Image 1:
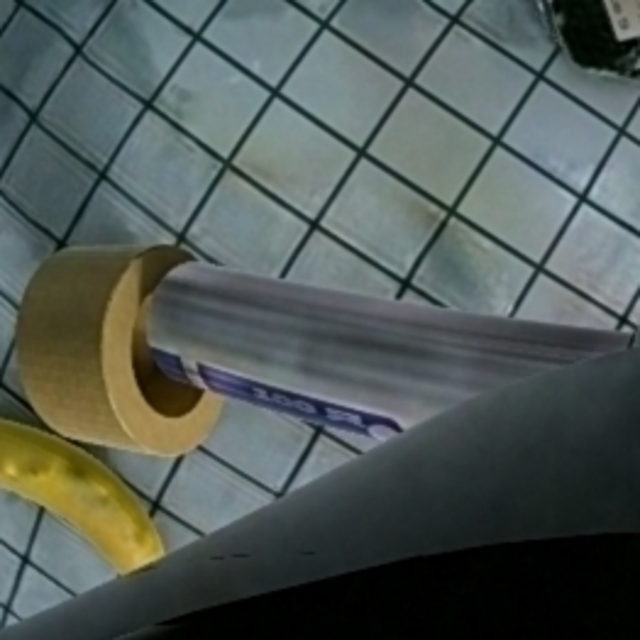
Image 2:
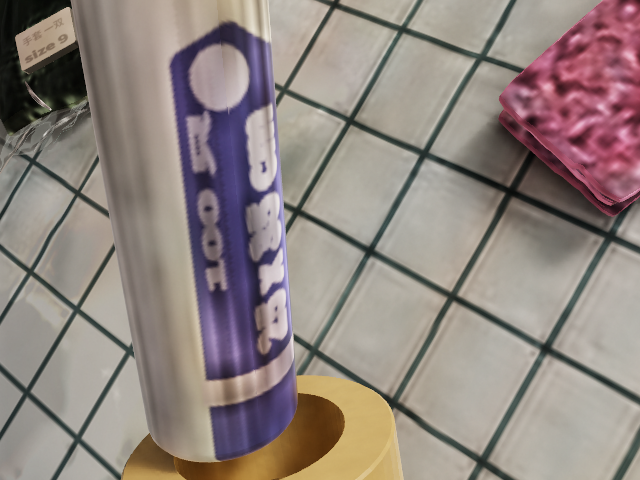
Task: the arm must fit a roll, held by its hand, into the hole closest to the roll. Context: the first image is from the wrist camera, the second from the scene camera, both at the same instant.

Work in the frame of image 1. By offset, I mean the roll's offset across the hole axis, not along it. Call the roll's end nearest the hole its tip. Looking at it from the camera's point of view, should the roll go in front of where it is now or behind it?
front

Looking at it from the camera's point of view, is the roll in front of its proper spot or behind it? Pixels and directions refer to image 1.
behind

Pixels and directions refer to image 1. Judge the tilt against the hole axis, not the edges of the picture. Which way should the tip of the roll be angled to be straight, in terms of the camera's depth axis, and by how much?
Toward the camera, 6°

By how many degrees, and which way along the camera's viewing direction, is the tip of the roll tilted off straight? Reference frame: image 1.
6° away from the camera

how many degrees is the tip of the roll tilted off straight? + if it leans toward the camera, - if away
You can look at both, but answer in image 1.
-6°

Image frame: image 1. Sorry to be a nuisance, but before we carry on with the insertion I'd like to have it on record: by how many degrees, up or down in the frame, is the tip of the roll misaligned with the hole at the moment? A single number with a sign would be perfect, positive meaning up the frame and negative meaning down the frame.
+10°

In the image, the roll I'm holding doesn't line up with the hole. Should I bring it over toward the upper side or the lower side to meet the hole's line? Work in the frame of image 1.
lower

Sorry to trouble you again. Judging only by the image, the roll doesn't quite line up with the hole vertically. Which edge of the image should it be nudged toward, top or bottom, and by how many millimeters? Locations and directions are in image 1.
Bottom, 10 mm
